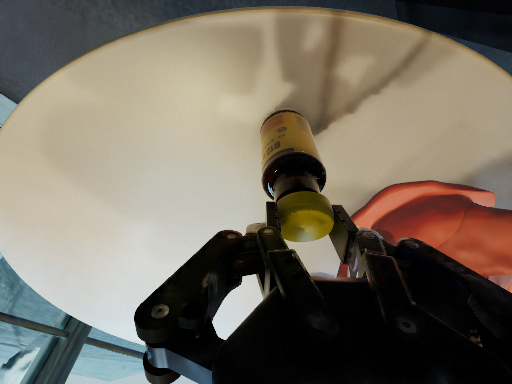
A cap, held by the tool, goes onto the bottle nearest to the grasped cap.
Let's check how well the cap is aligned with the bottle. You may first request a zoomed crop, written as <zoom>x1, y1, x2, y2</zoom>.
<zoom>240, 170, 350, 280</zoom>
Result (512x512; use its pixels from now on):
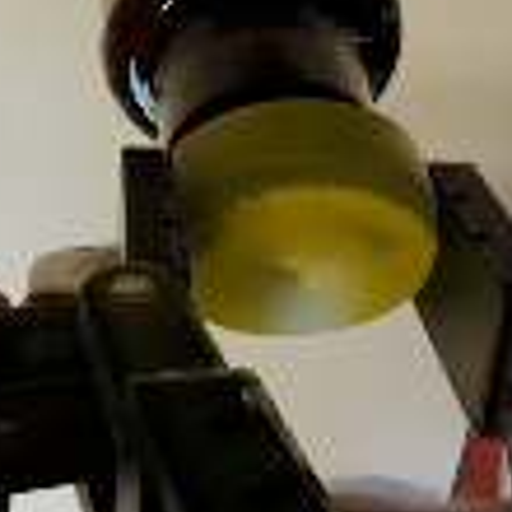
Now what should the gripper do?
Tilt the cap's tail end 2° right and 7° toward the camera, pivoting on its leading end. Shift the cap 1 mm left and 3 mm toward the camera. Then slide it straight on.
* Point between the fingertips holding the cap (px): [286, 211]
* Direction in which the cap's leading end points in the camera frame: [0.01, -0.75, 0.66]
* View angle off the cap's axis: 53°
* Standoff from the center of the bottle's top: 3 mm
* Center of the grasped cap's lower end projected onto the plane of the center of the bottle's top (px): [285, 175]
